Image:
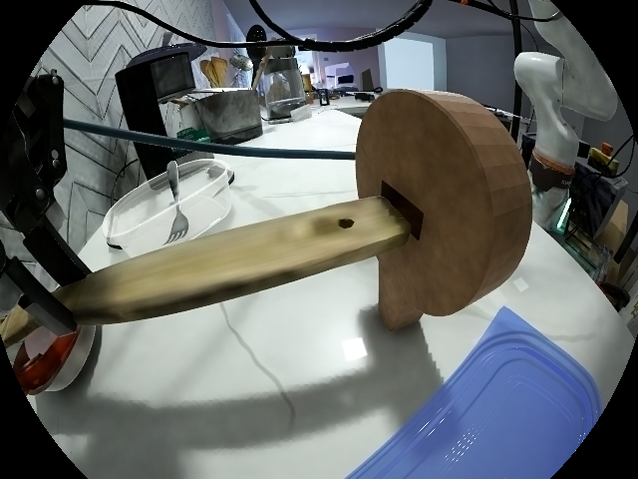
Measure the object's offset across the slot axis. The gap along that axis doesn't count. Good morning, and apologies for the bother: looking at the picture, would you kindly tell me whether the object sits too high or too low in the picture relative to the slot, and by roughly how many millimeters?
Too low, by 3 mm

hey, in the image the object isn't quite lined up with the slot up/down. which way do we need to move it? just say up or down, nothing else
up

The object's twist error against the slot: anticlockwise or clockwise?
The twist error is clockwise.
